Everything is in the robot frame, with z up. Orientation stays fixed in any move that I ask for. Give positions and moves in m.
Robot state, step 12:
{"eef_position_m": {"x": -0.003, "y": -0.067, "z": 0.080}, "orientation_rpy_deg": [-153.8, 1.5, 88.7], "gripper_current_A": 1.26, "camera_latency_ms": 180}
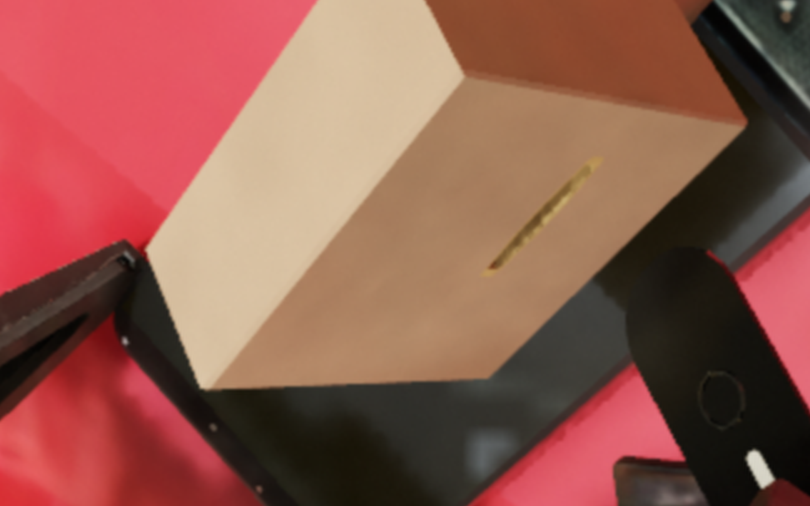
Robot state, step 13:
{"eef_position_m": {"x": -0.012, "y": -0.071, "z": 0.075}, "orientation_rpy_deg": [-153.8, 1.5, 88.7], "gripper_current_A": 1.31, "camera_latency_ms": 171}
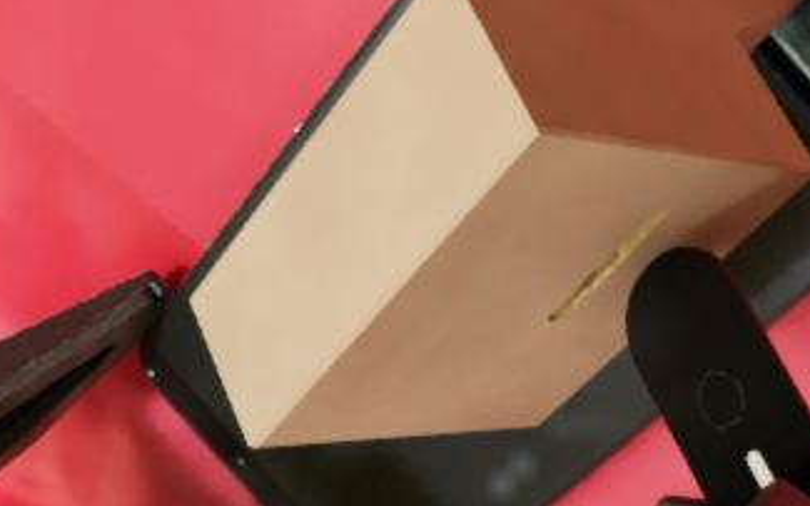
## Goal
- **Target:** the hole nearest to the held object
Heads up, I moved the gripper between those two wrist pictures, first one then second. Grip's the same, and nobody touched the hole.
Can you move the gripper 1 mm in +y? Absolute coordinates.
{"x": -0.012, "y": -0.070, "z": 0.075}
